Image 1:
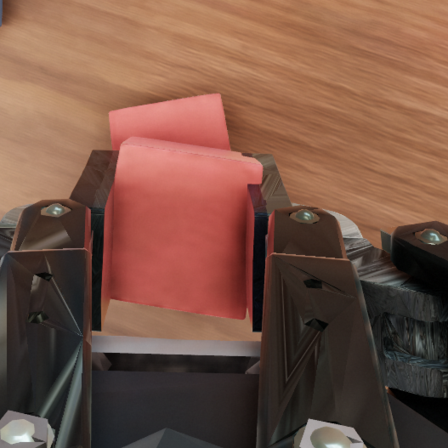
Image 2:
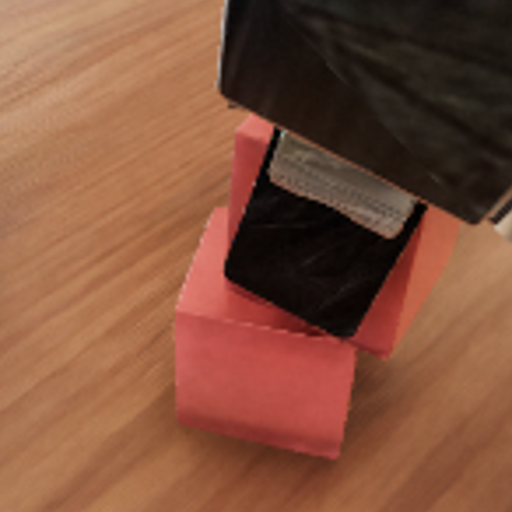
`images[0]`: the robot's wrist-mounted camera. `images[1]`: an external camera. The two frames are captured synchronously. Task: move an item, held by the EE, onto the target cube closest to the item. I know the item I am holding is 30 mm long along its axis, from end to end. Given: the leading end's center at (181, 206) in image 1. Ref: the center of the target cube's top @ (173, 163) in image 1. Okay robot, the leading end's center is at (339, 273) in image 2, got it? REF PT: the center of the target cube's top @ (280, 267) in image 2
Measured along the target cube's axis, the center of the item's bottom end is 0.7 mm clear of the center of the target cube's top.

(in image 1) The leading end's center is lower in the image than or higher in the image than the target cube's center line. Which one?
lower

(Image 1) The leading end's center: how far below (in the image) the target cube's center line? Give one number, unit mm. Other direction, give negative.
9.6

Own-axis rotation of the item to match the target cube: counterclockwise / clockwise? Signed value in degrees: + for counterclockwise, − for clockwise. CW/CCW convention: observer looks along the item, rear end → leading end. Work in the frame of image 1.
17.5

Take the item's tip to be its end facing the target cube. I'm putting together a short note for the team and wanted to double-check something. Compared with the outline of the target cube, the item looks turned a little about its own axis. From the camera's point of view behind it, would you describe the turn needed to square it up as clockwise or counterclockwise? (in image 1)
Counterclockwise

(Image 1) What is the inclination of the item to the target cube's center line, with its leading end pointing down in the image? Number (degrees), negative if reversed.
-1.6

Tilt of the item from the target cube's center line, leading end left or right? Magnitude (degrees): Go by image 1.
0.7 deg left

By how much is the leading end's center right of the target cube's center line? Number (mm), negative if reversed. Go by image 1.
2.1
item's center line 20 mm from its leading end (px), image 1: (181, 222)
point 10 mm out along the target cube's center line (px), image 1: (172, 166)
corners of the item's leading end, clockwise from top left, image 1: (131, 134), (249, 153), (234, 281), (111, 261)
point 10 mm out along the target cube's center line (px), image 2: (285, 221)
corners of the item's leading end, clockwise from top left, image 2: (301, 200), (451, 258), (387, 364), (221, 288)
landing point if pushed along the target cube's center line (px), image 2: (339, 276)
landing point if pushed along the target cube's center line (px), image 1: (181, 206)
